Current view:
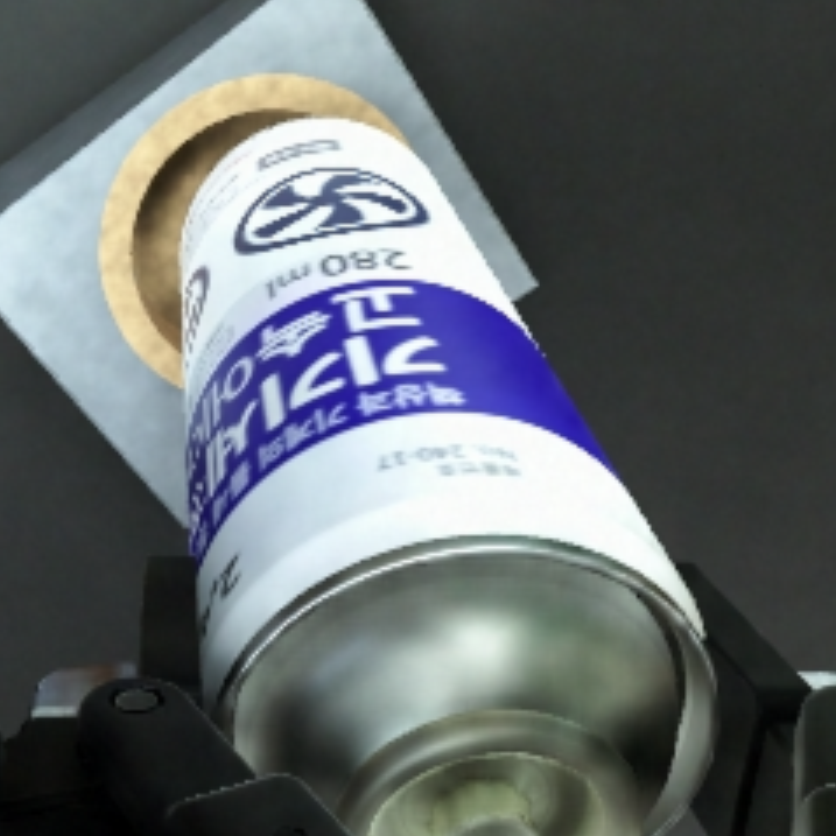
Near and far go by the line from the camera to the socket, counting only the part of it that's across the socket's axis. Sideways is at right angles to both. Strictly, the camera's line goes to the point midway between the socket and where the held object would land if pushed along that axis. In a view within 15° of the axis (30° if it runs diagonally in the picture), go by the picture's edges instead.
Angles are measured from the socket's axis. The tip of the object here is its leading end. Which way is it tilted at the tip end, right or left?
right
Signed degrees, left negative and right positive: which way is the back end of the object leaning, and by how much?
-5°
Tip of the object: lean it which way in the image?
Left
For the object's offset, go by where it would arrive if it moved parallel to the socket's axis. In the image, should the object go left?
Yes
